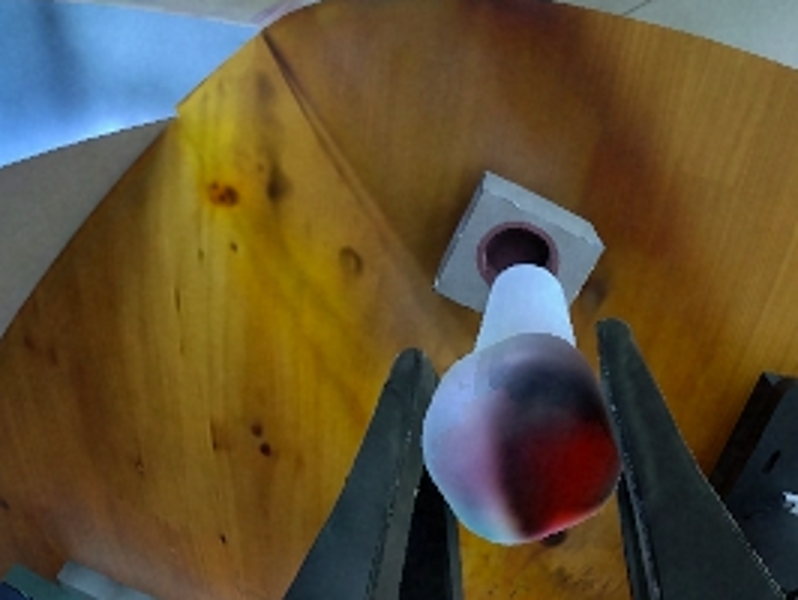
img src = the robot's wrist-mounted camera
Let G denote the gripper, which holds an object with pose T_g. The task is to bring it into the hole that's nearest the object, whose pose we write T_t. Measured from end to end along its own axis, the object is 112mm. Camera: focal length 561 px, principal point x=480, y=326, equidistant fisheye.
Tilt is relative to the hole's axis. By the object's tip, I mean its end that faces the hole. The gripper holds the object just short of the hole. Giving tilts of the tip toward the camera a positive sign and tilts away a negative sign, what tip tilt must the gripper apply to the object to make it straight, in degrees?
+10°
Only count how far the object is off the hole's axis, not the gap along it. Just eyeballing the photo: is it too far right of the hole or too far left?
It's too far right.
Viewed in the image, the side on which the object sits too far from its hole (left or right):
Right
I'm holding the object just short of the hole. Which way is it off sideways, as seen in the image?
Right.
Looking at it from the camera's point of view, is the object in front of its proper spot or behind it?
behind
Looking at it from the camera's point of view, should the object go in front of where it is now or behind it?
front
